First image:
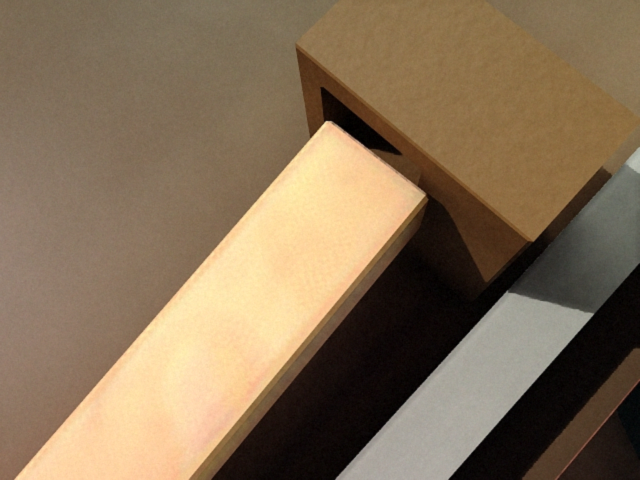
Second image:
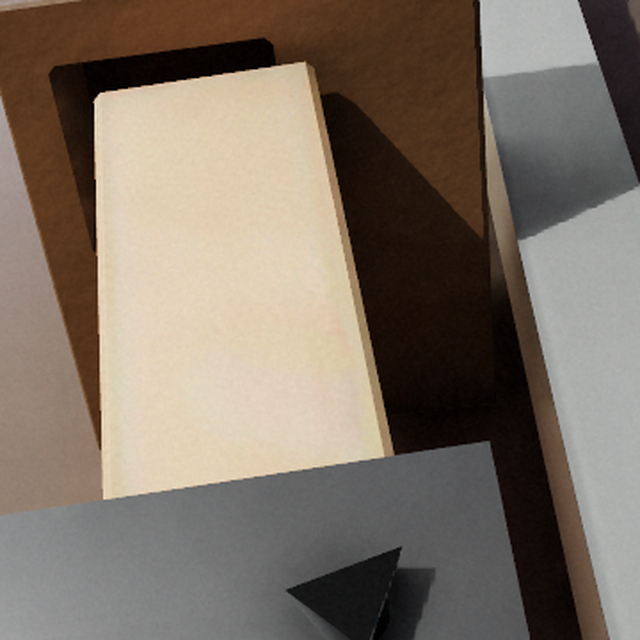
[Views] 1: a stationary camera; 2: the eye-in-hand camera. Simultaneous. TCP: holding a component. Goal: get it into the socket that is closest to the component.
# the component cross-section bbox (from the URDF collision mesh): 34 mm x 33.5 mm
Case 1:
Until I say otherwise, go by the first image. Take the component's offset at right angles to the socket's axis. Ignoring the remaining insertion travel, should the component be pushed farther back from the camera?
No.
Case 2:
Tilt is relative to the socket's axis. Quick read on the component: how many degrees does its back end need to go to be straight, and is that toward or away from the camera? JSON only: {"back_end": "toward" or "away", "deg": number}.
{"back_end": "toward", "deg": 2}
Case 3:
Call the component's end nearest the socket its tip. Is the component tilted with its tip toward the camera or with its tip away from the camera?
It's tilted 2° with its tip toward the camera.
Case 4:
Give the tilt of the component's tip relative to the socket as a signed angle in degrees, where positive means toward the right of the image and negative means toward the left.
-4°
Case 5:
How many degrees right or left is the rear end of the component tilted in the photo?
4° right.
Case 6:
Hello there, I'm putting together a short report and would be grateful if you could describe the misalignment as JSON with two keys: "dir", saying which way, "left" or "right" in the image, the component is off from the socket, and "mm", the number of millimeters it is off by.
{"dir": "right", "mm": 6.3}
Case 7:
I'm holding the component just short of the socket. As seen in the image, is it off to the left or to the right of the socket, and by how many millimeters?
To the right, 6.3 mm
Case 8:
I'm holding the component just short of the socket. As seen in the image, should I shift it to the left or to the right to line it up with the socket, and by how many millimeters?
To the left, 6.3 mm
